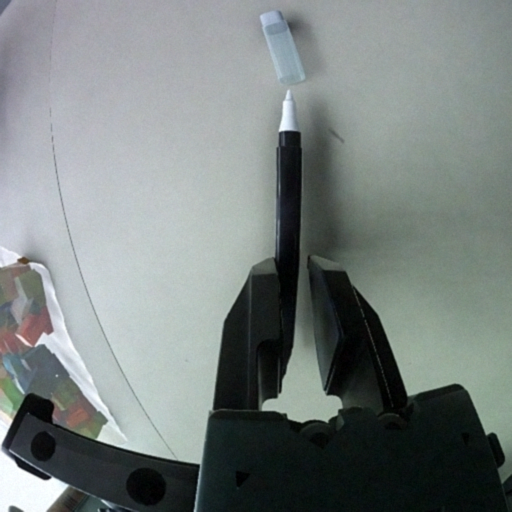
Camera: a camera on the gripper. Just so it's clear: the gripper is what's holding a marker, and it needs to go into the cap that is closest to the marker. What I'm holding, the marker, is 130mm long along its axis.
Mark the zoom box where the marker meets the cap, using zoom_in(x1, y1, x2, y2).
zoom_in(230, 40, 360, 170)
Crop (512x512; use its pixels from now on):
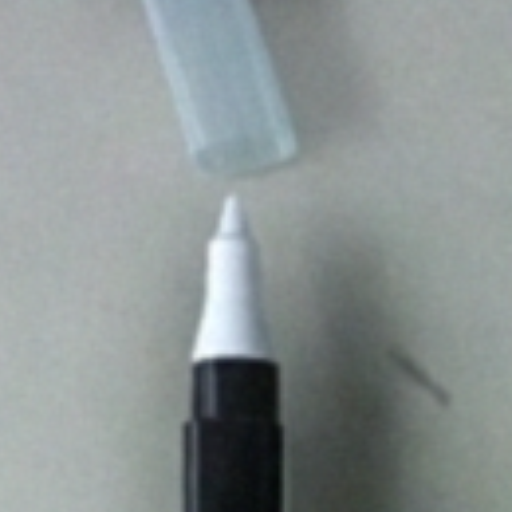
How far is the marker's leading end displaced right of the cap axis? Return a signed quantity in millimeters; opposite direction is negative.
-2.3
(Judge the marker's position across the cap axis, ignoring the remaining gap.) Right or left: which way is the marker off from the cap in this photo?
It's off to the left.
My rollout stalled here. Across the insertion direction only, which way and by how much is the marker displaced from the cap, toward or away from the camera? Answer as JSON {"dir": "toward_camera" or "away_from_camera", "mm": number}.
{"dir": "toward_camera", "mm": 4.5}
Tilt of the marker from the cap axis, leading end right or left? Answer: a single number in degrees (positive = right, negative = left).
14
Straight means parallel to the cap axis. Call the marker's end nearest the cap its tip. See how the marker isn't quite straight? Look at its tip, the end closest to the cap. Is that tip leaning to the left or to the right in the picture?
Right
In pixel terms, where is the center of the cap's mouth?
(246, 154)
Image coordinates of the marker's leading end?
(234, 194)
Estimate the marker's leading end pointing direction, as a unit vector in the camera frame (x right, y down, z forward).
[0.00, -0.96, -0.29]
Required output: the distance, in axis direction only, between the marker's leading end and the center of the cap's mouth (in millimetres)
5.6
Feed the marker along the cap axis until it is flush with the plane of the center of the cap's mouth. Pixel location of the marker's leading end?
(219, 144)
